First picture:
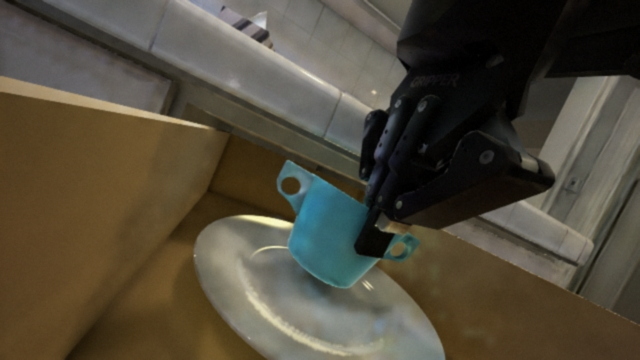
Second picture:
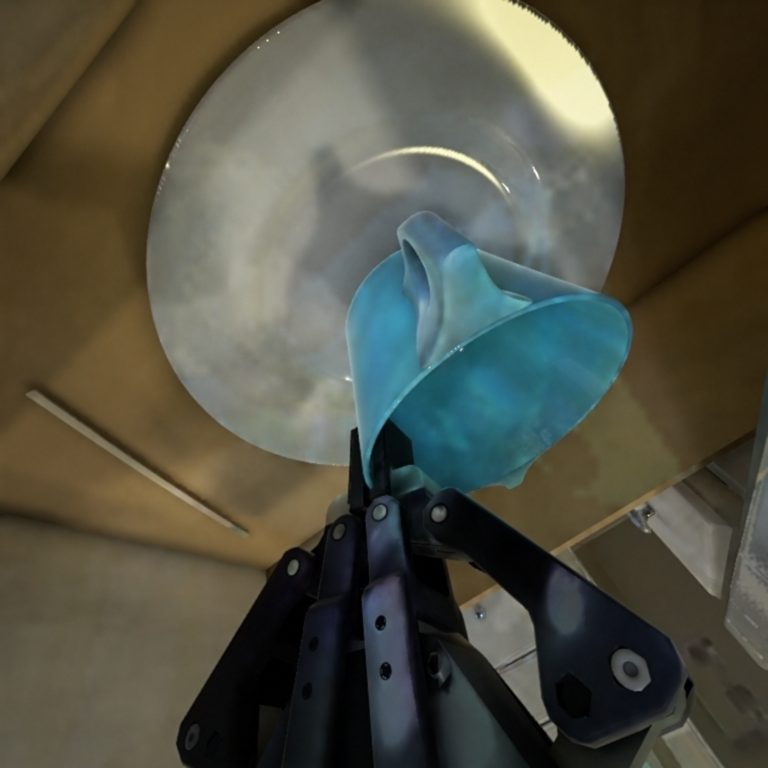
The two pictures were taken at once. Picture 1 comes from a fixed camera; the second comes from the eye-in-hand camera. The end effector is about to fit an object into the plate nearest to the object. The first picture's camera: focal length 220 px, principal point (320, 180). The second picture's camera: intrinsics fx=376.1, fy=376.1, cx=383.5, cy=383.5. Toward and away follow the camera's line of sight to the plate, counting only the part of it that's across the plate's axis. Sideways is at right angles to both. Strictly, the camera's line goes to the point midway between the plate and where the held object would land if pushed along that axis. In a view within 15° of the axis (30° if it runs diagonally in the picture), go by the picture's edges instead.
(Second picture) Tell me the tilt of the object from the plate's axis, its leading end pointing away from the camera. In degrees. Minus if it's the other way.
-8

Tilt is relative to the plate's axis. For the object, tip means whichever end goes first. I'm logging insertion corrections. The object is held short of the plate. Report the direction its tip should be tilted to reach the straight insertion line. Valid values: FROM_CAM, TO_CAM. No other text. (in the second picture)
FROM_CAM

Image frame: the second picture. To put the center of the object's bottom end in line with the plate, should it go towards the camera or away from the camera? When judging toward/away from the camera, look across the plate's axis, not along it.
Away

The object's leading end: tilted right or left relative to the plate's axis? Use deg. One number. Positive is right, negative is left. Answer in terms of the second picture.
-1
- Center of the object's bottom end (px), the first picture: (318, 263)
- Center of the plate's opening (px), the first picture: (326, 272)
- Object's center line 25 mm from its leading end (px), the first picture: (333, 239)
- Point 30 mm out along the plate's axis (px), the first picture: (339, 242)
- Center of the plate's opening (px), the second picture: (419, 321)
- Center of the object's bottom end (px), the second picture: (417, 311)
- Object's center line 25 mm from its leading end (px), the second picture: (444, 346)
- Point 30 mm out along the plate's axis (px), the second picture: (445, 357)
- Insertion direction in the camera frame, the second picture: [-0.29, -0.62, 0.73]
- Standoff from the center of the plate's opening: 5.8 mm
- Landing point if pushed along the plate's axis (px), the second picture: (412, 305)
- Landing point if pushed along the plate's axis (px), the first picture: (316, 268)

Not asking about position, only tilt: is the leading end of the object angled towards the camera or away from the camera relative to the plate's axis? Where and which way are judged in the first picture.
Towards

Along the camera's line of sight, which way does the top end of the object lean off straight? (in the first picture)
Away from the camera
